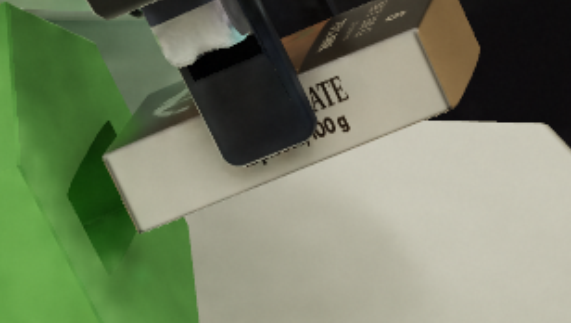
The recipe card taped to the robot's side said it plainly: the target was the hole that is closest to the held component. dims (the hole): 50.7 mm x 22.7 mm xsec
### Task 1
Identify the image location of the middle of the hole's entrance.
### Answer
x=109, y=197

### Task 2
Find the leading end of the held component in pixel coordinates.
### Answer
x=143, y=165

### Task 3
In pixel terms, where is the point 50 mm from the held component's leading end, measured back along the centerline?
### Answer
x=349, y=81

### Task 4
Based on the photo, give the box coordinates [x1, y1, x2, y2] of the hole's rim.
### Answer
[64, 116, 151, 282]

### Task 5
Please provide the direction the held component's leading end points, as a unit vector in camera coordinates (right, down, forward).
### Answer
[-0.87, 0.35, 0.34]

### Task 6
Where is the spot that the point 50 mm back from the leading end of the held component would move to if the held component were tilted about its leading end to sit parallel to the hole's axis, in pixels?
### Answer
x=348, y=78

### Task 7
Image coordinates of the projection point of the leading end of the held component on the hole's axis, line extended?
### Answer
x=158, y=176

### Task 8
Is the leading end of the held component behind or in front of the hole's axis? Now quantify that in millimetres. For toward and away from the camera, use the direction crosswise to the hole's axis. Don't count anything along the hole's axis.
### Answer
in front, 6.8 mm

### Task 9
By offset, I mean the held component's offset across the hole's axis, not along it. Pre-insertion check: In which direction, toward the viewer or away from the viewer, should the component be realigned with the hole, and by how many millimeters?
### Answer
Away from the viewer, 6.8 mm

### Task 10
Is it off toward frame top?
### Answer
Yes

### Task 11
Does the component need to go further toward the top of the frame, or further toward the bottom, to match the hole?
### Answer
Further toward the bottom

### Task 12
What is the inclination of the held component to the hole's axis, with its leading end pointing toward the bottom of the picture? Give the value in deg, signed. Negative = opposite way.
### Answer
-1

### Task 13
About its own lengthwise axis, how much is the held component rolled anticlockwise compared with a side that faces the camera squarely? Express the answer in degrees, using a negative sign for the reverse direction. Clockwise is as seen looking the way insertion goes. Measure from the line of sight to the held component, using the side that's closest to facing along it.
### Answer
+11

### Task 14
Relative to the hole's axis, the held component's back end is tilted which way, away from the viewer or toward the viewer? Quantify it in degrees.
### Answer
0°

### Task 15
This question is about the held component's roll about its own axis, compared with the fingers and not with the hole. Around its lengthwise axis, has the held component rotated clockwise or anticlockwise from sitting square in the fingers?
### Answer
clockwise
